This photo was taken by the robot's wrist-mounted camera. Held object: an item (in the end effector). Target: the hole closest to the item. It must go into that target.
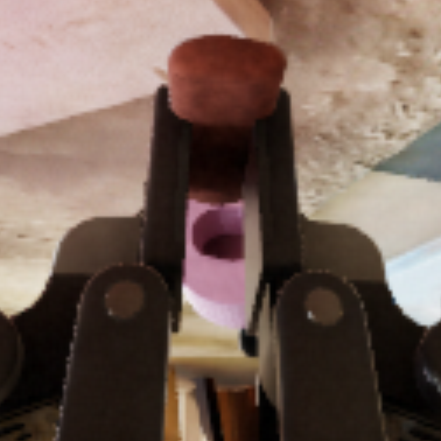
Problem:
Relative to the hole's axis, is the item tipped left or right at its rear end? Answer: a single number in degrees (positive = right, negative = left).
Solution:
10
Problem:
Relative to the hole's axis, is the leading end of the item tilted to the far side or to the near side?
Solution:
near side
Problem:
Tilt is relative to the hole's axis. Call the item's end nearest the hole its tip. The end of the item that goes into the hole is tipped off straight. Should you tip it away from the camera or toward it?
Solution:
away
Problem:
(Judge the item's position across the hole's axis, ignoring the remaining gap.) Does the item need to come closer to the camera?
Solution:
No.
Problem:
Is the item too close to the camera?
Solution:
Yes.
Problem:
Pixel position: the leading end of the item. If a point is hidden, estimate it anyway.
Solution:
(214, 181)
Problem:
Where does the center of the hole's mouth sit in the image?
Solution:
(231, 233)
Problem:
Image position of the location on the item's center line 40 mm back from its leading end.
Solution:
(227, 56)
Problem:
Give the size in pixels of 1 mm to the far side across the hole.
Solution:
3.5
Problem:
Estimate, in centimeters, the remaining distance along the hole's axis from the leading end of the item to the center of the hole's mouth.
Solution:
Unclear from this far: roughly 4.5 to 6.6 cm. A closer look would settle it.
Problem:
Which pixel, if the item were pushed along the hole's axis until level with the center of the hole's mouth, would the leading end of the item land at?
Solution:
(232, 262)
